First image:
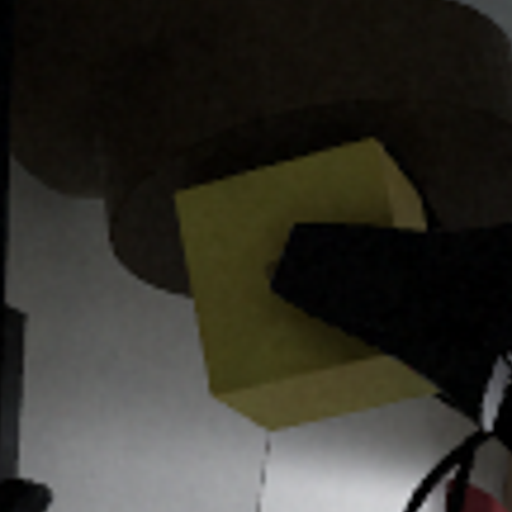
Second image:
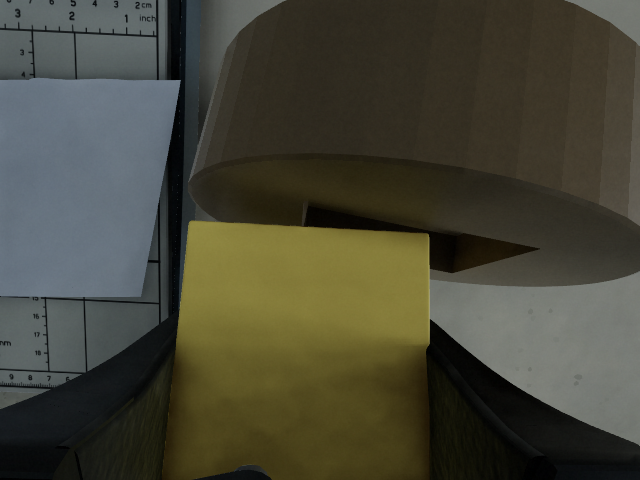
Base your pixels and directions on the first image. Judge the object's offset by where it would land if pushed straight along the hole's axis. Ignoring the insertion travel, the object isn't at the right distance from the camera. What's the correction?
Move it farther from the camera.

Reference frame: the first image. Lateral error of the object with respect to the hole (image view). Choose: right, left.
Left

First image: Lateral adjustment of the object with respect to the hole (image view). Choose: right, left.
Right

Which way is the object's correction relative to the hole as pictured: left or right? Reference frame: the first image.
Right

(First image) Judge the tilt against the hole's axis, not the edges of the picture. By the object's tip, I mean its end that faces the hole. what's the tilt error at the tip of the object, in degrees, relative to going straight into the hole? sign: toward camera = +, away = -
+9°

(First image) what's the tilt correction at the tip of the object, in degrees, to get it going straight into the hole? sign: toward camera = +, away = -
-9°
